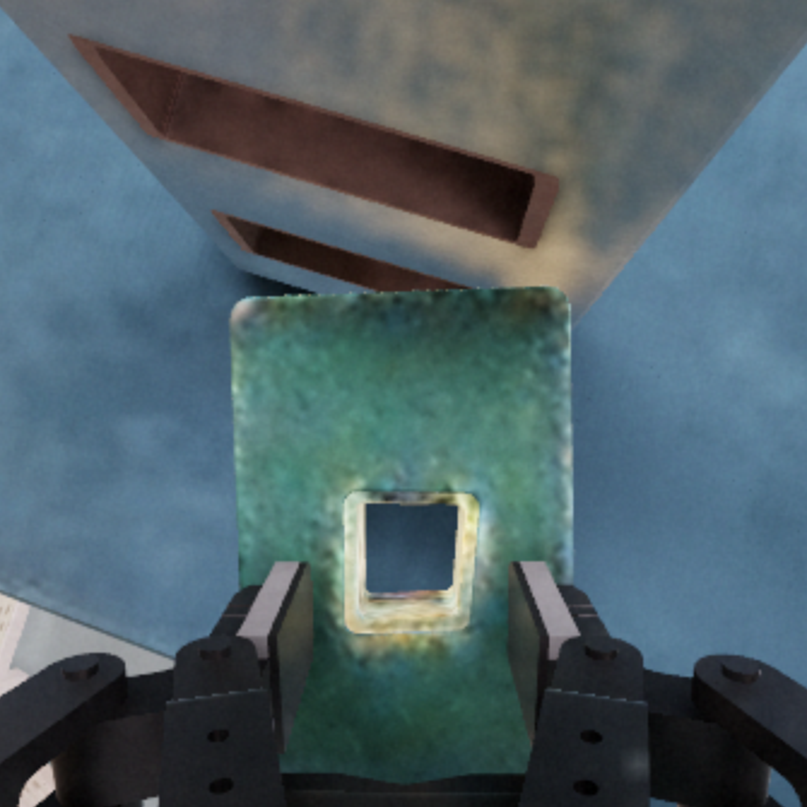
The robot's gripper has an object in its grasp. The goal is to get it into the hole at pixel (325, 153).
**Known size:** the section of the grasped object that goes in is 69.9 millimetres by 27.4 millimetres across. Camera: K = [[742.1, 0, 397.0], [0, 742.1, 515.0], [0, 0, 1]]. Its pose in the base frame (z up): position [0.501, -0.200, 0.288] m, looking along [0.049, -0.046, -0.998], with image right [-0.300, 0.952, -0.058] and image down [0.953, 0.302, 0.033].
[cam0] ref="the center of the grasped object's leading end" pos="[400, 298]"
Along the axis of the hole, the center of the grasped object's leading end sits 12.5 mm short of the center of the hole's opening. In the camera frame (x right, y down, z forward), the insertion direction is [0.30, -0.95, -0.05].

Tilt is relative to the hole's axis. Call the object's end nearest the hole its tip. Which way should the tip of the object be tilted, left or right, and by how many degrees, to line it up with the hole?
Right, 19 degrees
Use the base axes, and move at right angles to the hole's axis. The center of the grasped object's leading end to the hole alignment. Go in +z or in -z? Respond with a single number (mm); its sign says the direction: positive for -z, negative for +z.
-33
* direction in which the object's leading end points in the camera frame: [-0.02, -0.99, -0.14]
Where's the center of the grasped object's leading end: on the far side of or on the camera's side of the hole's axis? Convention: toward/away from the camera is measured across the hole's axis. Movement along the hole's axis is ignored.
far side
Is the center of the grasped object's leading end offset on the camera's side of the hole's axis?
no
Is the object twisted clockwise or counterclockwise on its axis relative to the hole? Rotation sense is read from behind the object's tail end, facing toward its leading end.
clockwise
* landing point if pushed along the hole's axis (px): [418, 242]
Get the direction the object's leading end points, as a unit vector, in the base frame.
[-0.94, -0.32, 0.10]
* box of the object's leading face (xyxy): [235, 282, 565, 311]
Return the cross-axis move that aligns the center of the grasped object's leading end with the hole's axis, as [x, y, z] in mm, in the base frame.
[0.0, -15.8, 33.0]
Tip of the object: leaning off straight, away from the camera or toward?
Toward
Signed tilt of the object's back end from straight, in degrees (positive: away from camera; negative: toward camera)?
+2°
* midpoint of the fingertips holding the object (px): [409, 614]
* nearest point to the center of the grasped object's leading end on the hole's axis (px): [304, 223]
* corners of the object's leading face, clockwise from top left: [235, 292], [565, 282], [542, 303], [263, 311]
